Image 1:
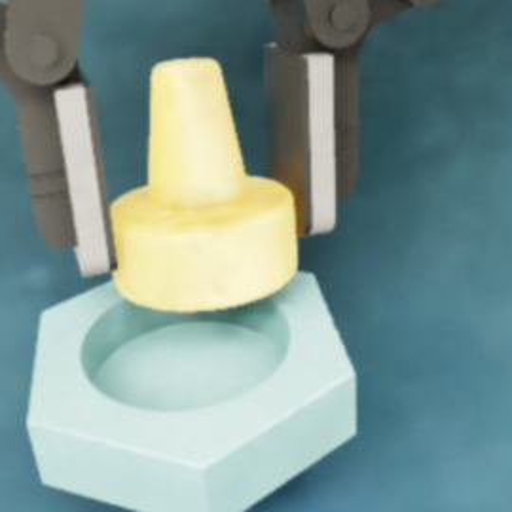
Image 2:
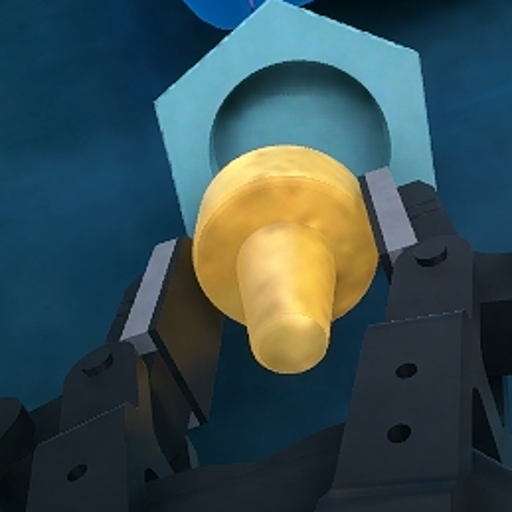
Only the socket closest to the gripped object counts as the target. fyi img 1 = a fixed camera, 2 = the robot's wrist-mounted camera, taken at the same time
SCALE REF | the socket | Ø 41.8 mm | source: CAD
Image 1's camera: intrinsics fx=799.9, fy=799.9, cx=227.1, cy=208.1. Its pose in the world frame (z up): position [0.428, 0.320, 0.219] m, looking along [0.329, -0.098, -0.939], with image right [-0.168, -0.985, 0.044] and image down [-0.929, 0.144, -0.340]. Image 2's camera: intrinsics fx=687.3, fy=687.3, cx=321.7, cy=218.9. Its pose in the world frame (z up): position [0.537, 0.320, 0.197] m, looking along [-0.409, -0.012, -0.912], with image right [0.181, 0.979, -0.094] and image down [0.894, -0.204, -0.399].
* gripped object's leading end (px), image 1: (206, 275)
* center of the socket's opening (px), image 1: (185, 338)
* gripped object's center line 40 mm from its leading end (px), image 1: (187, 87)
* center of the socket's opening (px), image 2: (300, 153)
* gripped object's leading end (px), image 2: (285, 221)
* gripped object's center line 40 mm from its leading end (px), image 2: (289, 329)
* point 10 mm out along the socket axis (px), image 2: (301, 163)
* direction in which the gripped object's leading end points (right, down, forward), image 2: [-0.07, -0.48, 0.88]
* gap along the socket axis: 5 mm
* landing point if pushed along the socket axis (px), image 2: (285, 214)
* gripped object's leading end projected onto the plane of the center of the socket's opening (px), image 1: (208, 295)
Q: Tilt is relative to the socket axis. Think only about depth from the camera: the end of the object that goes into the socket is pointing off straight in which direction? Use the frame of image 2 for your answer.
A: Toward the camera
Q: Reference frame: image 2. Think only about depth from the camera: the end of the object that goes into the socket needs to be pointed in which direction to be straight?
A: Away from the camera
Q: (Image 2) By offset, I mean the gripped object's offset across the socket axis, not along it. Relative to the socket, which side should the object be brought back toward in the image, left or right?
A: Right
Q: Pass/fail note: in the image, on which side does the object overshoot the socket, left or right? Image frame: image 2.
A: Left
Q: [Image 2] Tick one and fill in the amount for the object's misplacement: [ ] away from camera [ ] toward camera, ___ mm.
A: Away from camera, 15 mm
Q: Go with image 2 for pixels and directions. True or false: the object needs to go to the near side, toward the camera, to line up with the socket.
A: True
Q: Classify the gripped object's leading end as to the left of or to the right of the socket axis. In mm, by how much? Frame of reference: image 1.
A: right, 6 mm
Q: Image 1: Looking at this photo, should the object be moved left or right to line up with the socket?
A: It should be moved left.
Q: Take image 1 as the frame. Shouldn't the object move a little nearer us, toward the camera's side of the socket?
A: Yes
